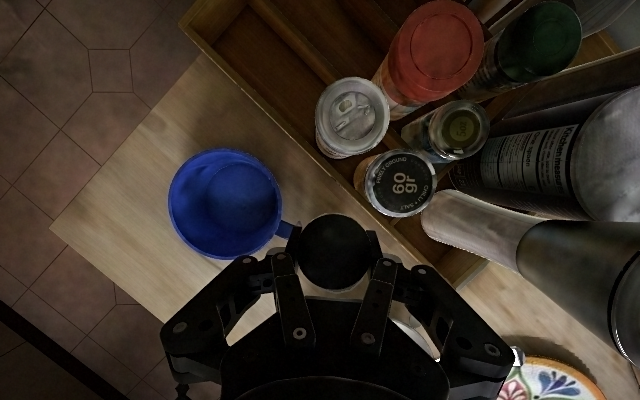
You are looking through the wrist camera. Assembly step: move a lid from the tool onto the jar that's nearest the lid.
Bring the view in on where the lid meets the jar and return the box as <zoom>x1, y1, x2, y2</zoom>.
<zoom>200, 130, 400, 330</zoom>
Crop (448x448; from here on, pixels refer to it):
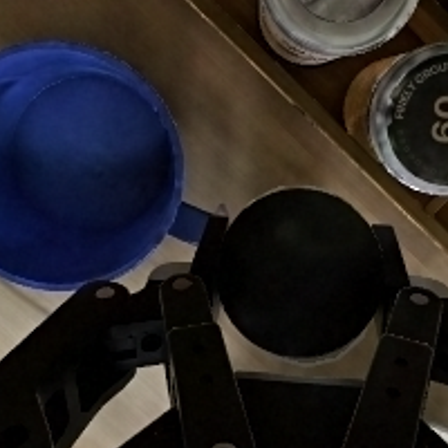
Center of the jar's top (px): [308, 304]
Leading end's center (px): [299, 264]
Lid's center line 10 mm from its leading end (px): [299, 270]
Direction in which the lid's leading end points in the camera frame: [0.04, -0.01, 1.00]
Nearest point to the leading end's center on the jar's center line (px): [310, 312]
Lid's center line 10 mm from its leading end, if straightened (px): [301, 274]

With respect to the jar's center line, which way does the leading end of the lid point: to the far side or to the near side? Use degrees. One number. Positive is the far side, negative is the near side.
7.5

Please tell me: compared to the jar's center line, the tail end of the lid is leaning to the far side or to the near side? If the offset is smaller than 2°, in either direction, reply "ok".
Near side

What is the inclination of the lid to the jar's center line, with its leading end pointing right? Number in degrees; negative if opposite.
1.9

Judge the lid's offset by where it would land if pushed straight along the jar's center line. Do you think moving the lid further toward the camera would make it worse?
Yes

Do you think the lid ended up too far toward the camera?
Yes
